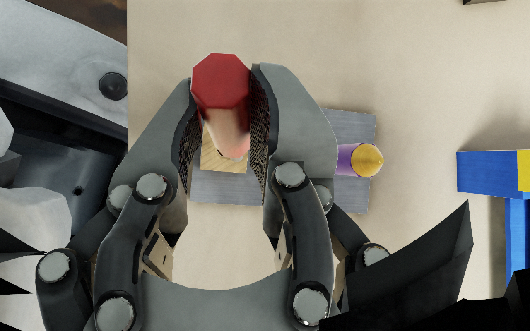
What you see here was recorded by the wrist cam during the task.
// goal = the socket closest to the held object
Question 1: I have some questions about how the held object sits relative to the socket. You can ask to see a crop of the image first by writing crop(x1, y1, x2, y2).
crop(180, 100, 280, 200)
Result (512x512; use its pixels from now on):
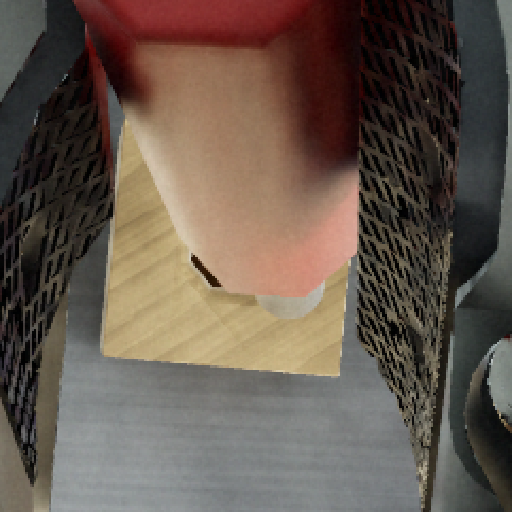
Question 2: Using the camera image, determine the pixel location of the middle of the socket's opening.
(233, 248)
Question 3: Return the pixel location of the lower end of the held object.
(289, 285)
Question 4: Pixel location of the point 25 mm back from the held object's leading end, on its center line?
(280, 241)
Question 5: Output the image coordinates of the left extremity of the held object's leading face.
(253, 286)
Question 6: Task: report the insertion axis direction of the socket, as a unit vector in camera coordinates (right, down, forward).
[-0.18, -0.02, 0.98]
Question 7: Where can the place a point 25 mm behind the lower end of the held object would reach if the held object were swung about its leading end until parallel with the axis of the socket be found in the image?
(314, 283)
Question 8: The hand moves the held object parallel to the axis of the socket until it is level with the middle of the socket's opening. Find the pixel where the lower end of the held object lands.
(279, 285)
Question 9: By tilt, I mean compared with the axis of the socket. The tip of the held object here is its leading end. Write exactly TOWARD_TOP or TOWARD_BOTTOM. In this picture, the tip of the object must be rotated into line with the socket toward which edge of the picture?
TOWARD_TOP
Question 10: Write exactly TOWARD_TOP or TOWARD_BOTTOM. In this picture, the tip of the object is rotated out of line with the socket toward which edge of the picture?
TOWARD_BOTTOM
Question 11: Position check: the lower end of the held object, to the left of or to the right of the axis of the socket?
right
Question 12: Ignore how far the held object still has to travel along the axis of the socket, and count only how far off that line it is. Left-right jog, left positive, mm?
6 mm
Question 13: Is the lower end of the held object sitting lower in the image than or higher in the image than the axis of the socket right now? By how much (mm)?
5 mm lower
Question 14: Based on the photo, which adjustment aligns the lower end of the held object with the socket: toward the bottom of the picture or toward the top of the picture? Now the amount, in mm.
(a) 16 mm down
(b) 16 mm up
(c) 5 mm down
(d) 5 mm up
d
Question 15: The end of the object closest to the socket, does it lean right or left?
It leans right.
